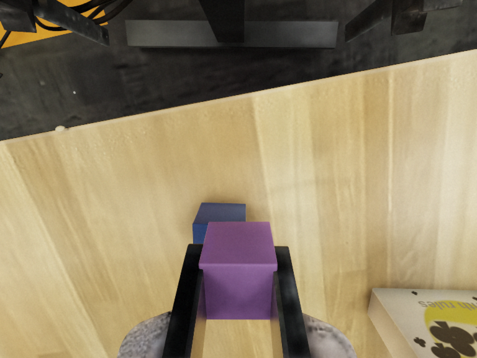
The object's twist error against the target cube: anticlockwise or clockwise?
The twist error is anticlockwise.
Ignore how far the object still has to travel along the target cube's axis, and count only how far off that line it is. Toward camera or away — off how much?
9.0 mm toward the camera.
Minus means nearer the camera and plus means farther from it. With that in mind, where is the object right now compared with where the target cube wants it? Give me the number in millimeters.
-9.0 mm
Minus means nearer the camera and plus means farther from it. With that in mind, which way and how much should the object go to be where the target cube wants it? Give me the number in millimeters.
+9.0 mm
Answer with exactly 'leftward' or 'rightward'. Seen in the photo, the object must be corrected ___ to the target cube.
leftward
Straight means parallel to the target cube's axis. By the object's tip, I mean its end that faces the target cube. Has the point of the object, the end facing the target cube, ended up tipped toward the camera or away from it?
Toward the camera
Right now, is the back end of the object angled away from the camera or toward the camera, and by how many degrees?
Away from the camera, 4 degrees
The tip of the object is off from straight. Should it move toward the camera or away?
away
